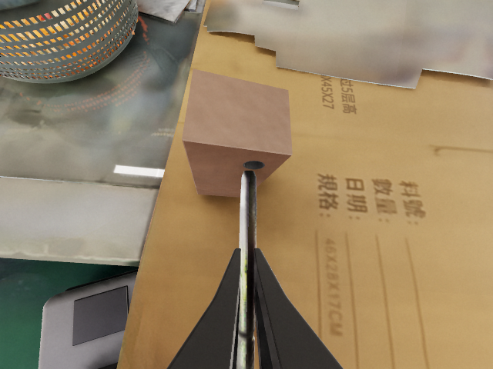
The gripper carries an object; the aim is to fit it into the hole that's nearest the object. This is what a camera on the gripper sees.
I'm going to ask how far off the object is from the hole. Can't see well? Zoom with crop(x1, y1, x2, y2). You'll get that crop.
crop(190, 130, 290, 230)
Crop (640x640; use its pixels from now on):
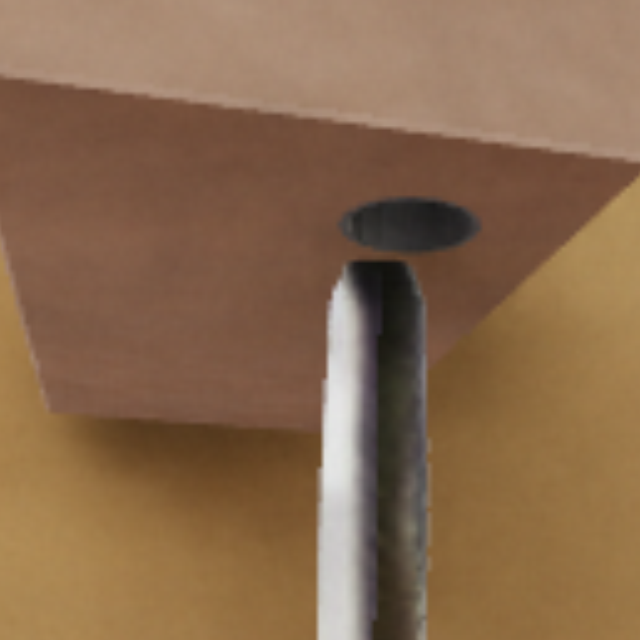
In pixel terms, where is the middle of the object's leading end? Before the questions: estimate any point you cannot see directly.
[378, 260]
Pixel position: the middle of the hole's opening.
[409, 227]
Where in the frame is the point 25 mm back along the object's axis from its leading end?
[373, 543]
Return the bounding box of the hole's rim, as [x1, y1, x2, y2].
[345, 199, 474, 251]
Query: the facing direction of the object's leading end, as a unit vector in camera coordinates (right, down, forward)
[0.02, -0.99, 0.10]
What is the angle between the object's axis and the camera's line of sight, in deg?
79.2°
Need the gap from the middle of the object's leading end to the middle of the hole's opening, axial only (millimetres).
1.3 mm
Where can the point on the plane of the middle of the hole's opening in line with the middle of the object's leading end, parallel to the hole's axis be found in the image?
[379, 246]
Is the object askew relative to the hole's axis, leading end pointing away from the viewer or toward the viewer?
toward
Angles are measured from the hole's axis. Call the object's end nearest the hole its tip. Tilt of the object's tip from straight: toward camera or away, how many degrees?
Toward, 11.0°
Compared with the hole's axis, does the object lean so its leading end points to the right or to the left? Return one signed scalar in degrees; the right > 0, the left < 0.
0.0
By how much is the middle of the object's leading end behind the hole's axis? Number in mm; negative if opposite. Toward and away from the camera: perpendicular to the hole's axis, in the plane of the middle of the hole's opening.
4.3
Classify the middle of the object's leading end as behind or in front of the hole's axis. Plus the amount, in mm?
behind, 4.3 mm
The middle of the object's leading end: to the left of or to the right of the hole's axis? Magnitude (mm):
left, 2.6 mm
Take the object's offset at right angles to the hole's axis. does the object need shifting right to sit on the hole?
yes
